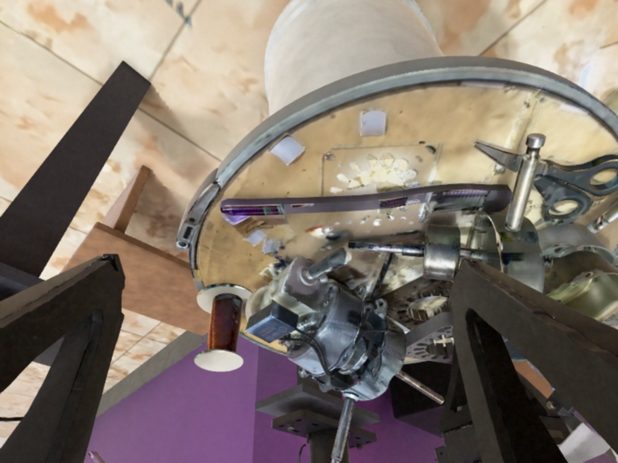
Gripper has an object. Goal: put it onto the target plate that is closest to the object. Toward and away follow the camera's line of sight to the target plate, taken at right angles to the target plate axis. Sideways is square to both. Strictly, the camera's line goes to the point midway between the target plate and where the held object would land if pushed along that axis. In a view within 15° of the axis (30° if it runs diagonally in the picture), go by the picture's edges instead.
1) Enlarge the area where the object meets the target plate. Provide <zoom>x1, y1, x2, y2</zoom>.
<zoom>350, 210, 550, 410</zoom>
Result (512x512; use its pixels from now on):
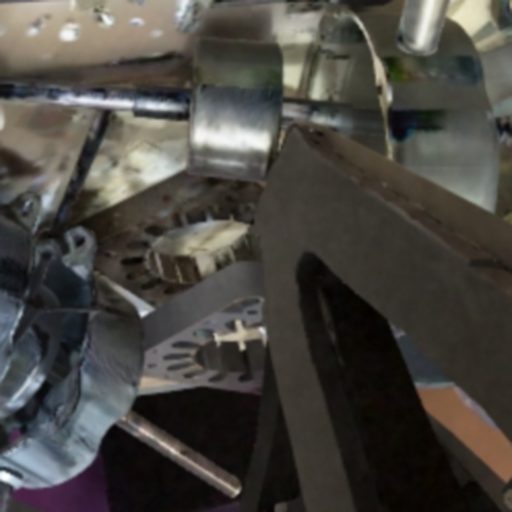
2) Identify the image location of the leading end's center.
(249, 318)
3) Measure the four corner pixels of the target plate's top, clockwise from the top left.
(70, 254), (247, 170), (336, 250), (170, 319)
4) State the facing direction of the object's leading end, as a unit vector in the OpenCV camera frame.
[-0.02, -0.79, 0.62]
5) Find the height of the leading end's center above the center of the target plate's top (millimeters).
31.2
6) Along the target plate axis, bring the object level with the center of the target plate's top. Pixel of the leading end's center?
(224, 244)
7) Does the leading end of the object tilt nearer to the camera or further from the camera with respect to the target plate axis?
nearer
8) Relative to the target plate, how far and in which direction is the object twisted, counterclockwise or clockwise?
It's twisted 23° counterclockwise.
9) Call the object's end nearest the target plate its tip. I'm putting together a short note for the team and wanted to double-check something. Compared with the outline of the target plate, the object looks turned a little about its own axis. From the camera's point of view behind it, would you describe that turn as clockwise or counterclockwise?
Counterclockwise
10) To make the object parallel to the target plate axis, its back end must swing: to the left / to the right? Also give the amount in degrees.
4 degrees right
